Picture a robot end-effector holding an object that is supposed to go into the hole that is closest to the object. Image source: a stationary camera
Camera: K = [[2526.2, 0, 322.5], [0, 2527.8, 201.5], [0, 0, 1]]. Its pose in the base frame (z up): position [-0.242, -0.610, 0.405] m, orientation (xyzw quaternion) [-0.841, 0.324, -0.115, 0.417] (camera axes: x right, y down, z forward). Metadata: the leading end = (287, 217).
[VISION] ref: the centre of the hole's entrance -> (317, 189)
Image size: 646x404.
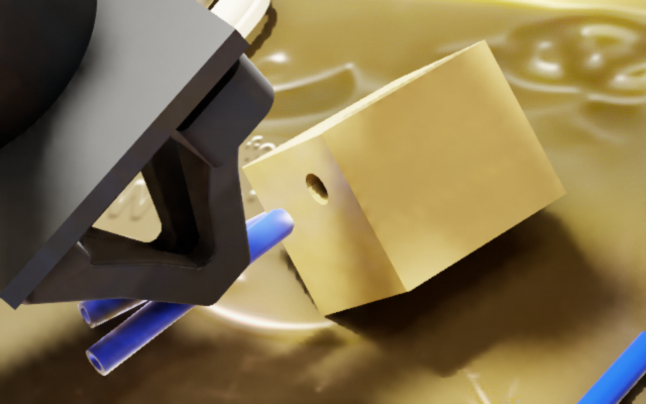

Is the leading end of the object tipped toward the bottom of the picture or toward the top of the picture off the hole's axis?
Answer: Up
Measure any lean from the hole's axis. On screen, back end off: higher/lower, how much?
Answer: Lower, 6°
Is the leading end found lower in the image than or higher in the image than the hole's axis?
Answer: Lower
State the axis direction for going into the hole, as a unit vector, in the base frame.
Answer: [1.00, 0.00, 0.00]
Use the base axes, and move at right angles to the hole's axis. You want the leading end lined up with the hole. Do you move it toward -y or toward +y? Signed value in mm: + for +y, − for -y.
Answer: 0
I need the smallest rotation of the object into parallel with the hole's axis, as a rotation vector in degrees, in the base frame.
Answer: [0, 9, 0]
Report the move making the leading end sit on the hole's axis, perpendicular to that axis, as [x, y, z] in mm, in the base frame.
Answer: [0.0, 0.2, 2.9]
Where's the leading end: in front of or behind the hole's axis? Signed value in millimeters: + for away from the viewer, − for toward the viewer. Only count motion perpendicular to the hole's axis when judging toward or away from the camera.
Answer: 2
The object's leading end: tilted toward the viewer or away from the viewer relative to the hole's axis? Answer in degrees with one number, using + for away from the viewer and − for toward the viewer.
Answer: -7
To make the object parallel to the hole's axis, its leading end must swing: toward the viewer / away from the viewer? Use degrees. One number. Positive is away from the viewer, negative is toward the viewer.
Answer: 7
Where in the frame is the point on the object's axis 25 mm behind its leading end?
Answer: (204, 280)
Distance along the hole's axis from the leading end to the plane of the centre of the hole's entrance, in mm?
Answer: 9 mm
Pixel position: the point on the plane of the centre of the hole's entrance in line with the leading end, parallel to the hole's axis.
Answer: (318, 199)
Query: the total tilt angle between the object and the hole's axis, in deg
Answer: 9
